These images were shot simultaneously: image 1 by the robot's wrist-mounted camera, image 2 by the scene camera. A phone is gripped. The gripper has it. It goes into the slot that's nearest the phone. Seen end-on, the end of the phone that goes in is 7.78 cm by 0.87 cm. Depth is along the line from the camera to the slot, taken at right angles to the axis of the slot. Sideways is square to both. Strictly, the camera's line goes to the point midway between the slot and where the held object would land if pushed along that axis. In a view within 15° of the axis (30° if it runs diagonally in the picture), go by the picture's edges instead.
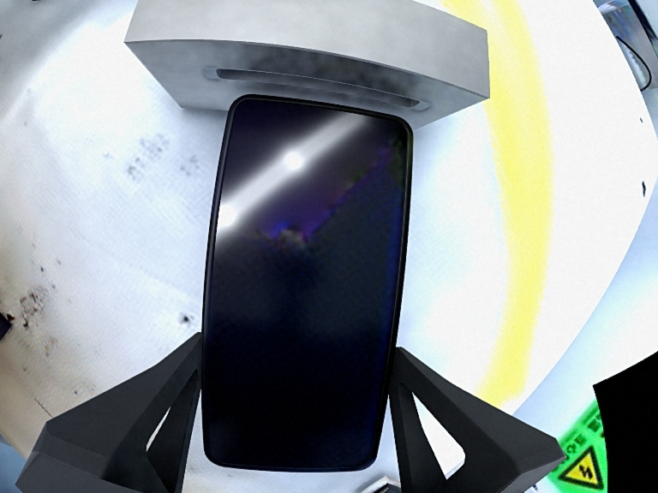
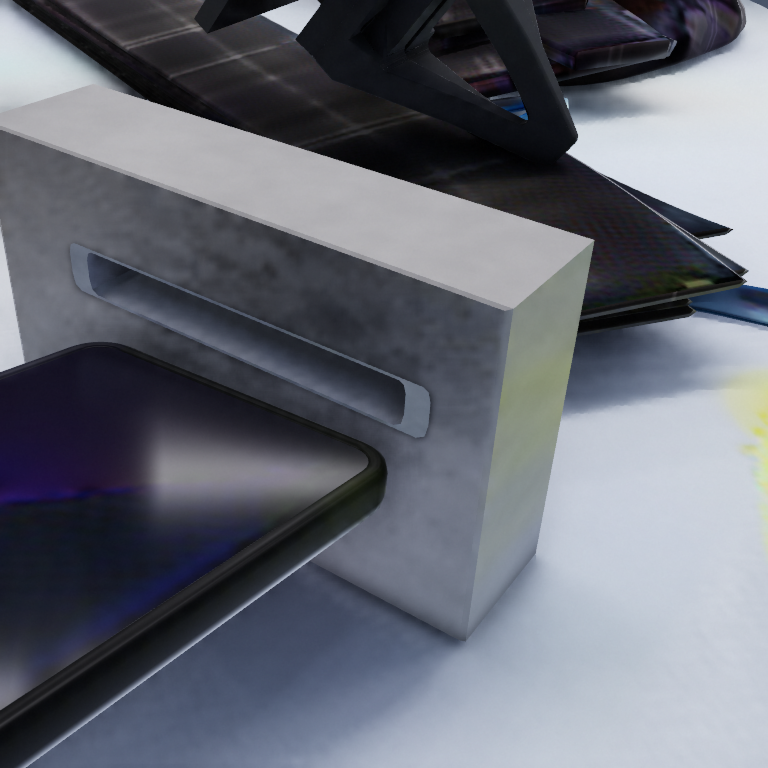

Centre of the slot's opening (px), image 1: (321, 84)
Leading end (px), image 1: (325, 105)
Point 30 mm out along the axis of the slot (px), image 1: (311, 160)
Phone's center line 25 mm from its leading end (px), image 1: (318, 160)
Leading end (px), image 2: (240, 407)
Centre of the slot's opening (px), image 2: (232, 333)
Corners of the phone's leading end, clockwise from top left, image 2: (116, 337), (389, 448), (385, 488), (117, 373)
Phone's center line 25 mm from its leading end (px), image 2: (146, 454)
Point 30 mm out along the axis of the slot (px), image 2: (118, 404)
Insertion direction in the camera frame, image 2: [0.55, -0.45, 0.70]
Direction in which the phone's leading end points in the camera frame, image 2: [0.56, -0.31, 0.77]
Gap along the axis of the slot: 3.5 mm
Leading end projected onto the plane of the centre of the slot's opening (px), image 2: (252, 399)
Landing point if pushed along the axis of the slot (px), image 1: (326, 97)

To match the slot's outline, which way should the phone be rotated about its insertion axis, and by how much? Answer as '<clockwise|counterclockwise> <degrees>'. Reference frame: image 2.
clockwise 3

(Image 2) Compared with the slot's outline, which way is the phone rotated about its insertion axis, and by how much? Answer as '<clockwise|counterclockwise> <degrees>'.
counterclockwise 3

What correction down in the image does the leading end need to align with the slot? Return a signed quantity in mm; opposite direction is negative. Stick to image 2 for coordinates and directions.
-12.9

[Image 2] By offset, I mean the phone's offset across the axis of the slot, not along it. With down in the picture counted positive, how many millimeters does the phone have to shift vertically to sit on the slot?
-12.9 mm

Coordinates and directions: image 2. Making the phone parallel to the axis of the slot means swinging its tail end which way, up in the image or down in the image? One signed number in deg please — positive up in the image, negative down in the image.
-7

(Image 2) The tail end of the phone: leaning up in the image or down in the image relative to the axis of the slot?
Up

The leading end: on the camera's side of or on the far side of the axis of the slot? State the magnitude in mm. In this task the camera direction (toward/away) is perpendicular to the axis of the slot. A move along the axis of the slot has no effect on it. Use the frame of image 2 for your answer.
6.5 mm to the far side

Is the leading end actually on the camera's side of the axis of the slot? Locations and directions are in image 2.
No

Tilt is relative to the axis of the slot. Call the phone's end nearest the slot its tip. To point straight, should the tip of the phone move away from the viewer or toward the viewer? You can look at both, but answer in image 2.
toward
